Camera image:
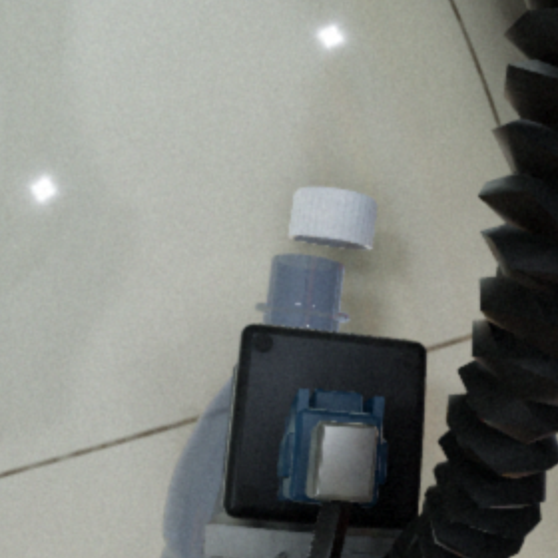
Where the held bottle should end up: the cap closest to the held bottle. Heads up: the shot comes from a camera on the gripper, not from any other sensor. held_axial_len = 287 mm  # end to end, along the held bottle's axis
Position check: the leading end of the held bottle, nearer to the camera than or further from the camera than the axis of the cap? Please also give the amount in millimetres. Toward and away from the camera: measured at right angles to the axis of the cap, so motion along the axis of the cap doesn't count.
Can't tell exactly from this view: probably between 26.0 mm nearer and 3.0 mm further. I'd look again from closer, or from another side.

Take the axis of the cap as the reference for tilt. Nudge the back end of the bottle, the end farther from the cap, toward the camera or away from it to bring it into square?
Away from it

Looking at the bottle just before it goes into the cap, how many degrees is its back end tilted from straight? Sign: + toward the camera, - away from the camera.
+9°

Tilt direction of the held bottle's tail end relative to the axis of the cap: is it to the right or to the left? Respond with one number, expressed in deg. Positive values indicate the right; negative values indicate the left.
1

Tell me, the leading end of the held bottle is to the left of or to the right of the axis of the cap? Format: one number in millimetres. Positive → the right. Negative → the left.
-6.6

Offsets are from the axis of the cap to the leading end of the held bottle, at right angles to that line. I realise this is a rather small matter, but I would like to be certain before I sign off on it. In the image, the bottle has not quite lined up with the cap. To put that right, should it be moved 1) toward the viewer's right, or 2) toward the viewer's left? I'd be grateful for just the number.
1

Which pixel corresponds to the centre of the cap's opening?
[330, 242]

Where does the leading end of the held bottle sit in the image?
[308, 262]

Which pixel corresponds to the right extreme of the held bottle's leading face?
[344, 267]

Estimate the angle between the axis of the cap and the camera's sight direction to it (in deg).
84

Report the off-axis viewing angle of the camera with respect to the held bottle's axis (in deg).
78

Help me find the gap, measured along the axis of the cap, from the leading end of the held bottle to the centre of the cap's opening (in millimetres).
8.7

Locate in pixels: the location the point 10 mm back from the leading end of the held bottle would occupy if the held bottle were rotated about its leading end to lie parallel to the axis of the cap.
[303, 291]

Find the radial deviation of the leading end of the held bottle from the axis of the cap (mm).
9.5

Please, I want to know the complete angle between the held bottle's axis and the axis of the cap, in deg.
9
